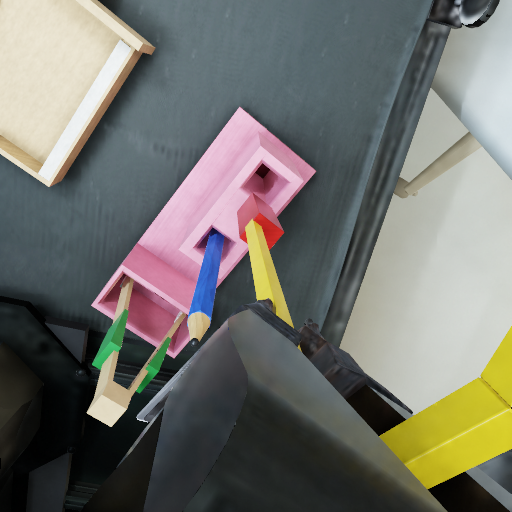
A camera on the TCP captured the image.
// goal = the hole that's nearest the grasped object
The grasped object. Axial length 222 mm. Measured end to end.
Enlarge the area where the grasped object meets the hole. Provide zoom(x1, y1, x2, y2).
zoom(200, 140, 330, 270)
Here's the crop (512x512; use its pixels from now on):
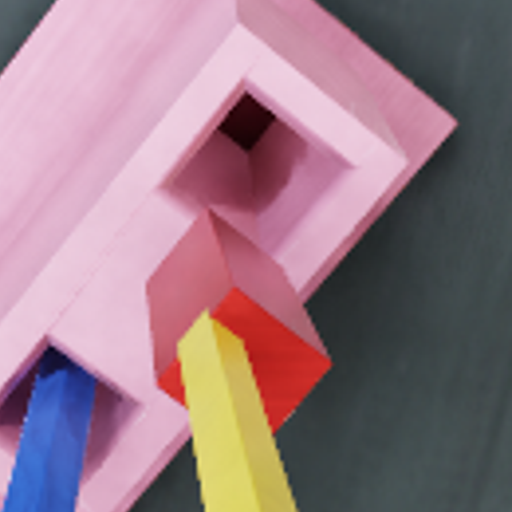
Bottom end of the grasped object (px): x=214, y=275
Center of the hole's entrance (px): x=254, y=179
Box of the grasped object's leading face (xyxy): [143, 205, 284, 343]
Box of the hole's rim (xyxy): [155, 79, 354, 276]
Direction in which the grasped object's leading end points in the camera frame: [-0.06, -0.29, 0.95]
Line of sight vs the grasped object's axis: 12°

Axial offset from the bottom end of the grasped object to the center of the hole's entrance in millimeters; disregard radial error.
Can't tell exactly when looking along the axis: roughly 1 to 29 mm. A look from the side would help.
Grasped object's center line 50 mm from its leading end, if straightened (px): x=217, y=384
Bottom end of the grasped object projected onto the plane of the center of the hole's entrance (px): x=213, y=253

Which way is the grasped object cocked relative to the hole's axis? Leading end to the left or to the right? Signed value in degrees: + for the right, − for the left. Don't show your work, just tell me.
-3

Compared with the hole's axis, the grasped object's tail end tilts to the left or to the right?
Right

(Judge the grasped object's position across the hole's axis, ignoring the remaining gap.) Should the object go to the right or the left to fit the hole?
It should go to the right.

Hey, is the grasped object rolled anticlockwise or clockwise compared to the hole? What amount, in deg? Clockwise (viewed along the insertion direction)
0°

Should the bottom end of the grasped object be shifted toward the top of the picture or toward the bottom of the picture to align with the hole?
Up

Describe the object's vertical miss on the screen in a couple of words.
Too far down

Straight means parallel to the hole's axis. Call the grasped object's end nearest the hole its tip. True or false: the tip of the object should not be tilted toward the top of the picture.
False
